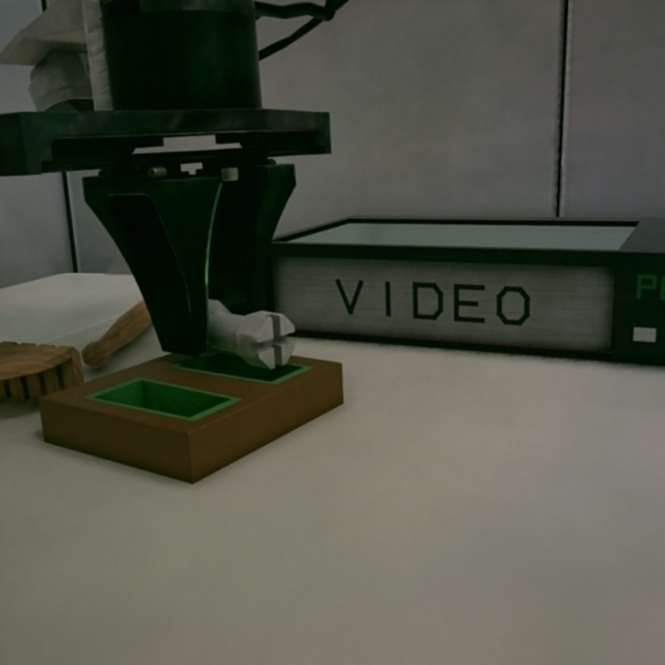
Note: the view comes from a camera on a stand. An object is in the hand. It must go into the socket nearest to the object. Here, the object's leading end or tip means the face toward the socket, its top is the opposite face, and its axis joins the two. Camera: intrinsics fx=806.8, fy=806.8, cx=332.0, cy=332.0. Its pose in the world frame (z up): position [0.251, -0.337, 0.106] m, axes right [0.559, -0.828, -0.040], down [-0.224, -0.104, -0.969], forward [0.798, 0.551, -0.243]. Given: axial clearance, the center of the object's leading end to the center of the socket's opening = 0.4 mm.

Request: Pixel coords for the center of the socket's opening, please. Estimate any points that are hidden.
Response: [241, 366]

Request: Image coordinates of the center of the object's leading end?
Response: [239, 360]

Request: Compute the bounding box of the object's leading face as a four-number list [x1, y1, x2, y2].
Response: [194, 348, 284, 371]

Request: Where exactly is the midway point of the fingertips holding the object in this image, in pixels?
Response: [206, 342]

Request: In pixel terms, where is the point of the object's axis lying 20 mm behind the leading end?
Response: [236, 312]

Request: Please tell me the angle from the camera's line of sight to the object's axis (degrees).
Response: 74°

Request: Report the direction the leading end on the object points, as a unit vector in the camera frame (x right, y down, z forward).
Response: [0.04, 0.97, 0.25]

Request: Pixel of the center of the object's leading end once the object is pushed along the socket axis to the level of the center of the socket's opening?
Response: [239, 361]

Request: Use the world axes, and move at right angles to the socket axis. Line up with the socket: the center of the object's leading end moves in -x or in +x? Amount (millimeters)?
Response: -x, 5.2 mm

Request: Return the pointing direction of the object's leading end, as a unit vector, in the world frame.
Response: [0.00, 0.00, -1.00]

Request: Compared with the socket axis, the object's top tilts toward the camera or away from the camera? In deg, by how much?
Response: 0°

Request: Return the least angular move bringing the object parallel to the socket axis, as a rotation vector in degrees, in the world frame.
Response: [0, 0, 0]

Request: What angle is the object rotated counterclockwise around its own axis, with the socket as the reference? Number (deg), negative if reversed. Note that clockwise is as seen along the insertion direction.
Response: -7

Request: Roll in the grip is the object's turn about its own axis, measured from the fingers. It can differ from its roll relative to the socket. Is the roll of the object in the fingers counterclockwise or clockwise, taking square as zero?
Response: Clockwise

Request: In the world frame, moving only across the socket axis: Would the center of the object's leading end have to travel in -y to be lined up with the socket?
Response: Yes

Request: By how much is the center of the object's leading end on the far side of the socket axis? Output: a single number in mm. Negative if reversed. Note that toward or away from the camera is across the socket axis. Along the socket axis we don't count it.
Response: 7.5

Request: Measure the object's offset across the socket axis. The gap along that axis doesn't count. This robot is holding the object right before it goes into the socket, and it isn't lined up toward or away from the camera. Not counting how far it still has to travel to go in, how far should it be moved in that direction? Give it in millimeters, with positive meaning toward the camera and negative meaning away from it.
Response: +7.5 mm

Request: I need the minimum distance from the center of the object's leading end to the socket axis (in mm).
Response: 7.6 mm
